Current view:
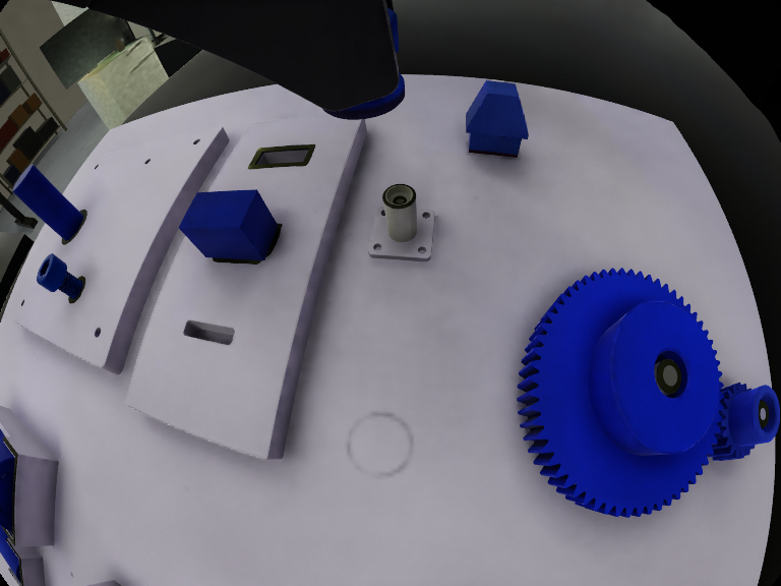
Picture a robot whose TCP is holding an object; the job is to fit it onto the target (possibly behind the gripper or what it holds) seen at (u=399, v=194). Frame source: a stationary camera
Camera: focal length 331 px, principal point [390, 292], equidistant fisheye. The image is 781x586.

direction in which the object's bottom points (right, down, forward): [0.08, 0.43, 0.90]
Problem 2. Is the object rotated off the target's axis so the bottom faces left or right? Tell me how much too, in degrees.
1° left
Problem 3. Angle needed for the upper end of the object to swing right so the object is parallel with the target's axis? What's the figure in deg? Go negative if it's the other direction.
-1
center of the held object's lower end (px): [362, 98]
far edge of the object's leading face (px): [361, 79]
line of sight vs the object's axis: 60°
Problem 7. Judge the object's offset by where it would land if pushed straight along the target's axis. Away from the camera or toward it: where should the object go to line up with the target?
Away from it
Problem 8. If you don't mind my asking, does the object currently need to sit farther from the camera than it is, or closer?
farther
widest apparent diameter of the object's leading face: 85 px
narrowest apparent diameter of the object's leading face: 41 px
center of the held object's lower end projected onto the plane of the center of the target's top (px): [382, 214]
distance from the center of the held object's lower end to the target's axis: 7 mm
